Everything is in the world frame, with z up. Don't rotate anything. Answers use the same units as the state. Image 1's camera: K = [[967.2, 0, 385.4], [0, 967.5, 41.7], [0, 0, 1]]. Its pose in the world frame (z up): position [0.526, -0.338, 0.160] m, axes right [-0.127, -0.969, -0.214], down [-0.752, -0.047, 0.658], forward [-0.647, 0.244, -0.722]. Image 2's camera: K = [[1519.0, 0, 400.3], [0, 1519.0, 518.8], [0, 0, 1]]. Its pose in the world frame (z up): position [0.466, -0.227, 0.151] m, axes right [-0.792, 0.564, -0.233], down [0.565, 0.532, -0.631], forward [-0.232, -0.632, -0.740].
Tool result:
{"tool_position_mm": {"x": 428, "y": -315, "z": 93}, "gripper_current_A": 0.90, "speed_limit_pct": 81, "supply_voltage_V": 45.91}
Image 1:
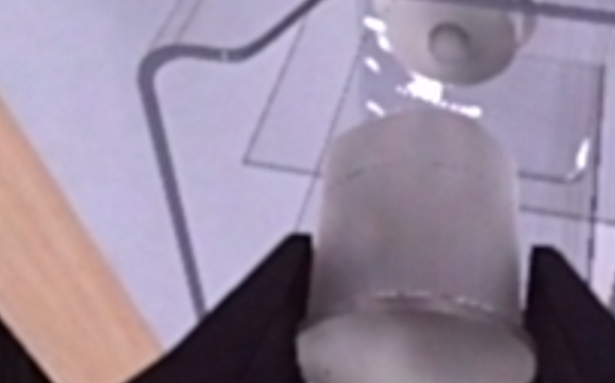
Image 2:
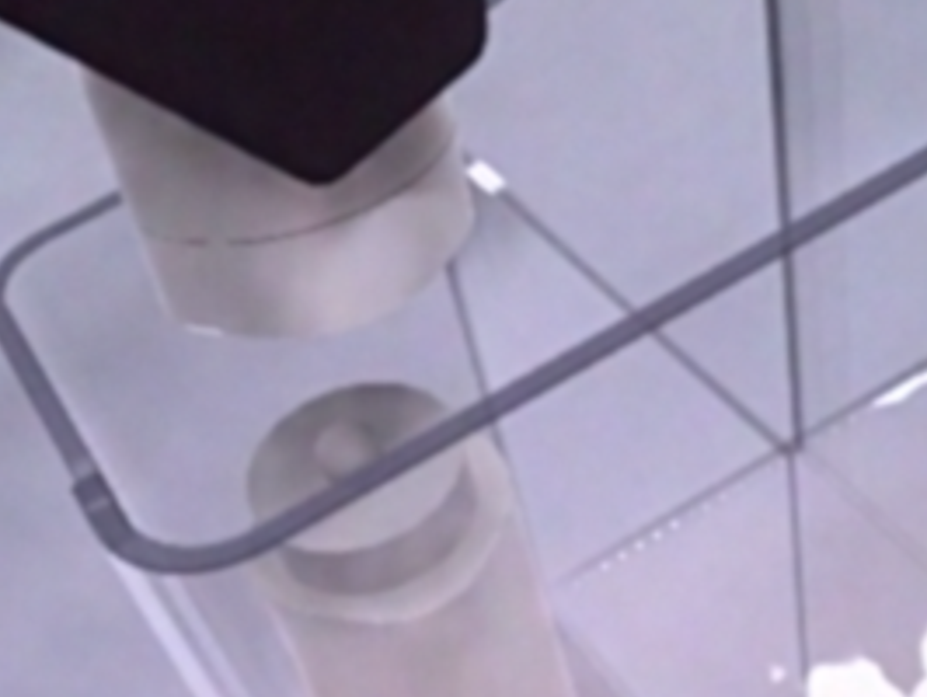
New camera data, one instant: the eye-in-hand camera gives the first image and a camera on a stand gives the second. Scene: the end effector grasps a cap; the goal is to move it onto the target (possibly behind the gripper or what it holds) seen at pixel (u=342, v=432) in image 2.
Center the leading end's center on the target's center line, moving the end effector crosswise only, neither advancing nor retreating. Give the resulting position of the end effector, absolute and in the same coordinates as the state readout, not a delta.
{"x": 431, "y": -315, "z": 93}
